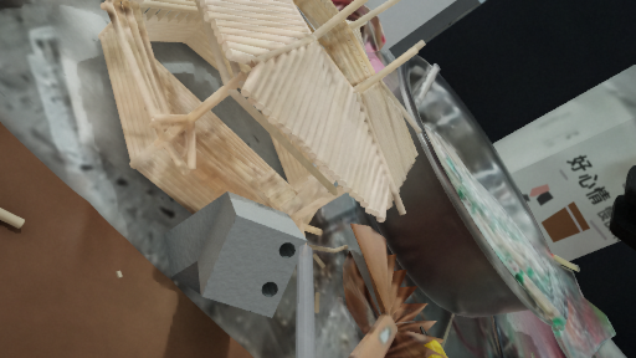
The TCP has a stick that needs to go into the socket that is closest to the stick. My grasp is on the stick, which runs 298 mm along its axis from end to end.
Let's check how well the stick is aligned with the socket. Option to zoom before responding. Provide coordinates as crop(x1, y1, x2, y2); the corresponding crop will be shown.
crop(230, 180, 360, 310)
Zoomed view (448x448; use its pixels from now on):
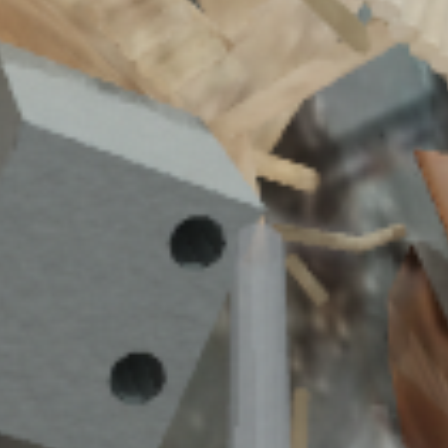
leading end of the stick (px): (257, 244)
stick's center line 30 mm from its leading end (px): (259, 392)
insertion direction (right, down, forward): [-0.25, -0.21, 0.94]
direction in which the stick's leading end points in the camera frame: [-0.03, -0.46, 0.89]
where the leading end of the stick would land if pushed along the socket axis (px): (244, 224)
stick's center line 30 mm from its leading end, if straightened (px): (316, 332)
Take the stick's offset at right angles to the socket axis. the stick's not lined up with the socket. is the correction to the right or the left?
to the left
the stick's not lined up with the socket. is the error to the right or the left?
to the right
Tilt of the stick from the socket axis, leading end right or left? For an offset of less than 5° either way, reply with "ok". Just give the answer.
right
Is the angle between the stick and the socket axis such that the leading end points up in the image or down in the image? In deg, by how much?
up, 15°
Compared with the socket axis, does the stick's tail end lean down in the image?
yes
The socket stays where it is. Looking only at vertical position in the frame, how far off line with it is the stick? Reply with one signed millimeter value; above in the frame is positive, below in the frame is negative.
+2.1 mm
